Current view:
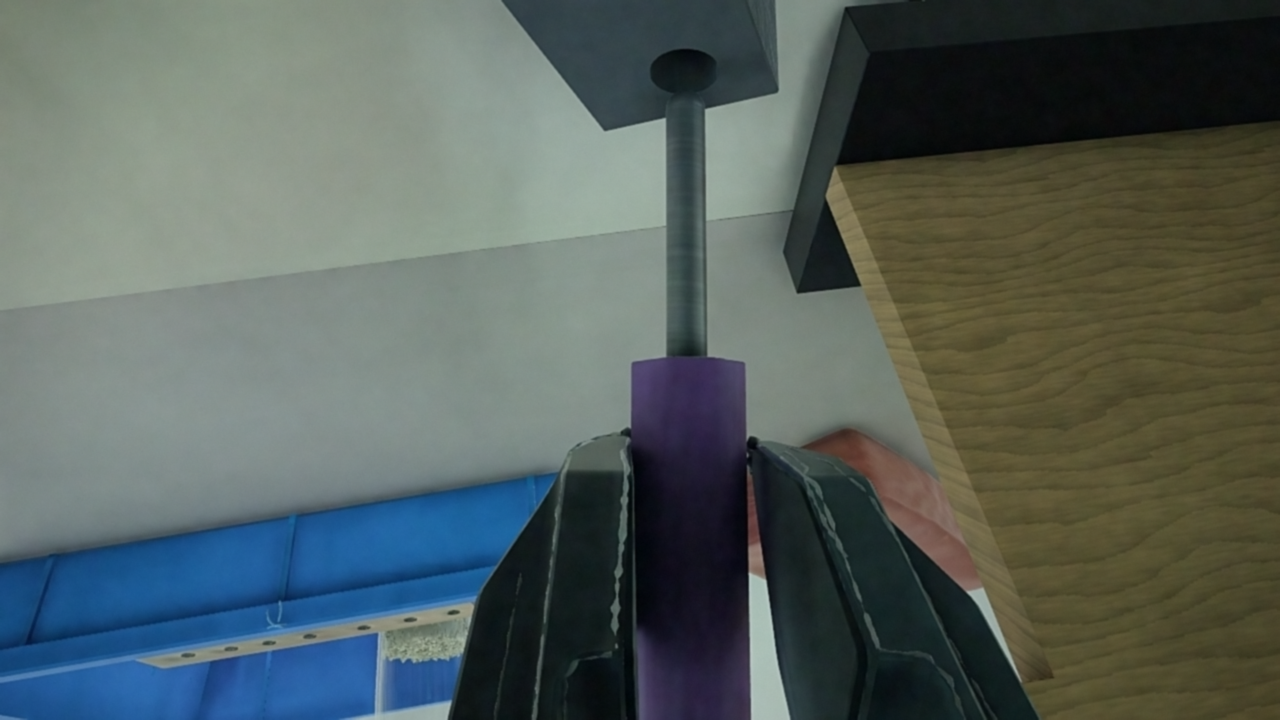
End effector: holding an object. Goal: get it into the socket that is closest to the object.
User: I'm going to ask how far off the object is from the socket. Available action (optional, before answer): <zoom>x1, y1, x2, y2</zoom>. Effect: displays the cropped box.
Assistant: <zoom>510, 0, 820, 310</zoom>
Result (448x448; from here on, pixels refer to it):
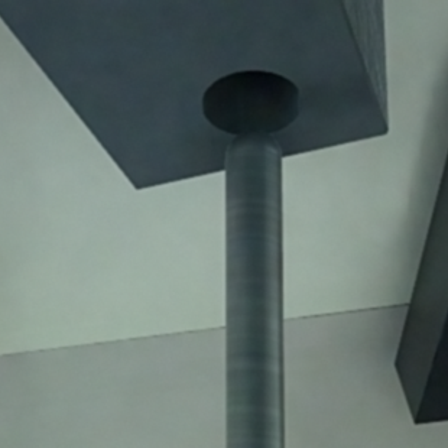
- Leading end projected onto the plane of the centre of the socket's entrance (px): (253, 106)
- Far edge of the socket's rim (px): (251, 136)
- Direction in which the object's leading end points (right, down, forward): [0.00, -0.99, 0.14]
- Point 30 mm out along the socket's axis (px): (251, 365)
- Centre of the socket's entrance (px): (251, 104)
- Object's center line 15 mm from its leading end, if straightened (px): (253, 260)
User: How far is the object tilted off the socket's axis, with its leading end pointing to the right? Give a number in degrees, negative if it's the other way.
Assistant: 0
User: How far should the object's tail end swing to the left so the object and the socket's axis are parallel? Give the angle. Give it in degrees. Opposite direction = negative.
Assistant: 0
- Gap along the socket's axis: 3.2 mm
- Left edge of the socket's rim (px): (201, 105)
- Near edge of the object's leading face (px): (253, 120)
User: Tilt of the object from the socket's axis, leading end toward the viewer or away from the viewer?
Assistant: Toward
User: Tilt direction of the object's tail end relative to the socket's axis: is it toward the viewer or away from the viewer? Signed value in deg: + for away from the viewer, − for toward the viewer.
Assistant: +8
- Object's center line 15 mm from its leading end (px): (254, 268)
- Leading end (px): (253, 132)
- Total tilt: 8 degrees
